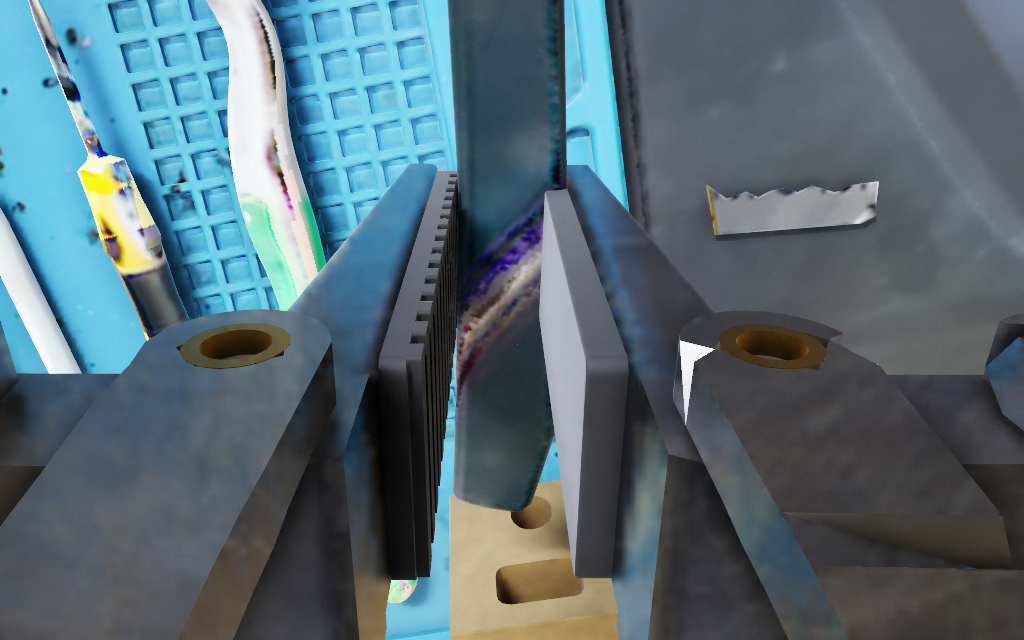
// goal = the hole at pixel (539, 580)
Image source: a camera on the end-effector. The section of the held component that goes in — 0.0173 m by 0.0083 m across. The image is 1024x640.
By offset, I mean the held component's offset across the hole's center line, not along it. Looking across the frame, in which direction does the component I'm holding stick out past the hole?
To the left.

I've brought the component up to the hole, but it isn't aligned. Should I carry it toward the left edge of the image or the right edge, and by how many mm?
The right edge, 4.6 mm

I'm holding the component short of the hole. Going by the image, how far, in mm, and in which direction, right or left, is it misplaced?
4.6 mm, left

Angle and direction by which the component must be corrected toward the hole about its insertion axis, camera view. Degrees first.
5.4° counterclockwise

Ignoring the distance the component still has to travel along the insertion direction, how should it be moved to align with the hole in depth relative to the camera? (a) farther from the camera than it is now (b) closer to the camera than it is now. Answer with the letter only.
a

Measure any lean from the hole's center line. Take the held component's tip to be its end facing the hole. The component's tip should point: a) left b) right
b

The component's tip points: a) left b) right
a
